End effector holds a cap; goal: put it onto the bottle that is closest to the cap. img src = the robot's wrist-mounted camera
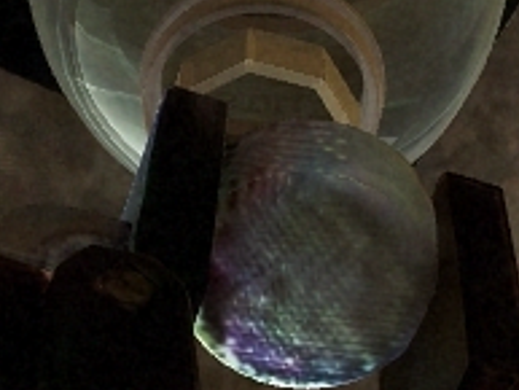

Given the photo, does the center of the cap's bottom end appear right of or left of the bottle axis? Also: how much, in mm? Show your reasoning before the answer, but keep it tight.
Leading end at [308, 229], bottle at [259, 150]
Gap along the axis ≈ 5.1 mm
Pushed straight on, it lands at [308, 204]
Its miss has a component of 49.8 px right
Scale that way ≈ 9.36 px/mm
Offset = 49.8 / 9.36 = 5.3 mm
Final answer: 5.3 mm right
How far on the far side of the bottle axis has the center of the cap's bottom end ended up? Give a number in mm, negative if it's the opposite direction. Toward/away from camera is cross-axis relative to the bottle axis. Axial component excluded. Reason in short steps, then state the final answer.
Leading end at [308, 229], bottle at [259, 150]
Gap along the axis ≈ 5.1 mm
Pushed straight on, it lands at [308, 204]
Its miss has a component of 53.0 px away from the camera
Scale that way ≈ 8.11 px/mm
Offset = 53.0 / 8.11 = 6.5 mm
Final answer: 6.5
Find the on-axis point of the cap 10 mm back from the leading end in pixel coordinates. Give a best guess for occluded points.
[306, 284]
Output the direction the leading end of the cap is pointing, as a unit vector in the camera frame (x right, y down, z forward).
[-0.01, -0.42, 0.91]
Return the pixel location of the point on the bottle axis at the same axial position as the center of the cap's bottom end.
[258, 174]
